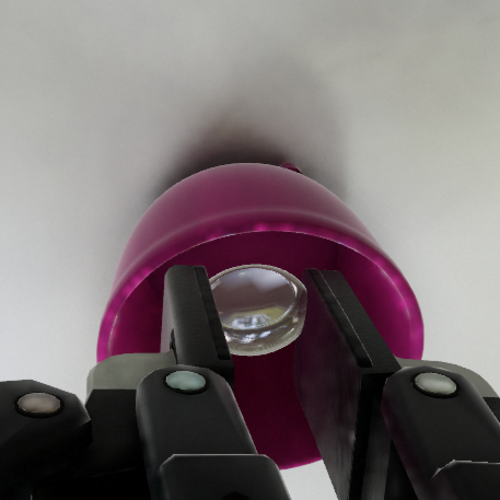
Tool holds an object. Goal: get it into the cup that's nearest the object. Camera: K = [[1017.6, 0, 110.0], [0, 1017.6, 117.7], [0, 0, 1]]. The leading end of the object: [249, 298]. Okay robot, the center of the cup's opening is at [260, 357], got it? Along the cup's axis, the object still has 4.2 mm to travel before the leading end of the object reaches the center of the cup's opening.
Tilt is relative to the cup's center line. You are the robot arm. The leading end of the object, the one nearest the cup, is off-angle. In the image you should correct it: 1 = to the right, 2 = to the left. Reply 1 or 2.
2

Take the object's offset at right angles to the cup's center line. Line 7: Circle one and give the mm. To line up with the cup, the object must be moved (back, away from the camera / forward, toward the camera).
Back, away from the camera, 17 mm

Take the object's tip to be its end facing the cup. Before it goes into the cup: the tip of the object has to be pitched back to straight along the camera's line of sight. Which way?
Away from the lens
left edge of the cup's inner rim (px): [110, 382]
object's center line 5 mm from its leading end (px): [253, 321]
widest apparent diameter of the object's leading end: 113 px
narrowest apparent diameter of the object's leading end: 77 px
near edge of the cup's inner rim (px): [236, 234]
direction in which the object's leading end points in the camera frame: [-0.01, -0.60, 0.80]
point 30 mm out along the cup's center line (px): [285, 493]
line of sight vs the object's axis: 47.6 deg
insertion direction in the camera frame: [0.00, -0.48, 0.88]
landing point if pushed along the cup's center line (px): [246, 282]
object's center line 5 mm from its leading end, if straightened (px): [253, 317]
